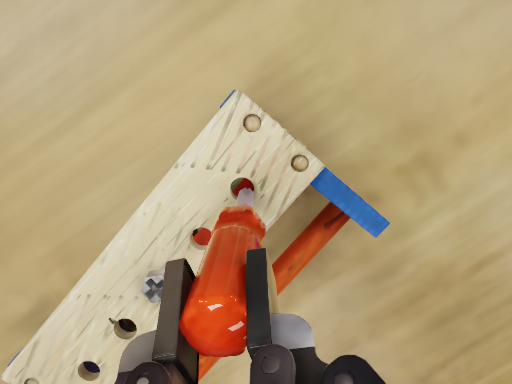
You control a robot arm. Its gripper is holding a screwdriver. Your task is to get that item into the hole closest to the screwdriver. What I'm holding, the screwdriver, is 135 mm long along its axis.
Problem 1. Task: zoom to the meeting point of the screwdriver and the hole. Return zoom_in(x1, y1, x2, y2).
zoom_in(210, 150, 310, 250)
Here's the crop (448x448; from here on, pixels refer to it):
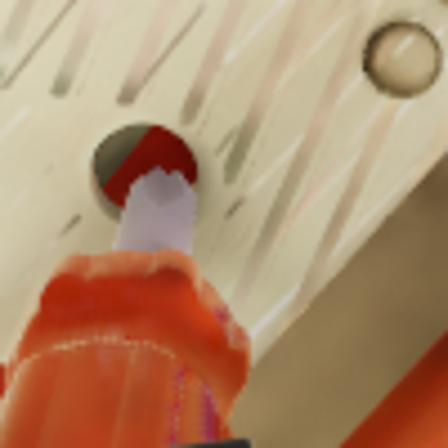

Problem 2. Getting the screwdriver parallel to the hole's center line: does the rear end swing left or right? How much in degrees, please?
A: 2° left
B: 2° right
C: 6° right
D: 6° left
B

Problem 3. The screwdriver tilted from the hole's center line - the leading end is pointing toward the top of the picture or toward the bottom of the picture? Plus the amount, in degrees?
up, 8°

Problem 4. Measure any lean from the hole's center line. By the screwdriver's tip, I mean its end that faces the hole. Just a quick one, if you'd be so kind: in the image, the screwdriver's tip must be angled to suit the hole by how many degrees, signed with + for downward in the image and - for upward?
+8°
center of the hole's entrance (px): [143, 176]
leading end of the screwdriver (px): [165, 183]
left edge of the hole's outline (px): [89, 176]
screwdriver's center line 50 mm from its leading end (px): [136, 329]
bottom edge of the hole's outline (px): [143, 229]
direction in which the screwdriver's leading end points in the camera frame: [0.04, -0.32, 0.94]
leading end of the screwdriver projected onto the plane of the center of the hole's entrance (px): [166, 180]
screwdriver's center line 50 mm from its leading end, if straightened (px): [154, 270]
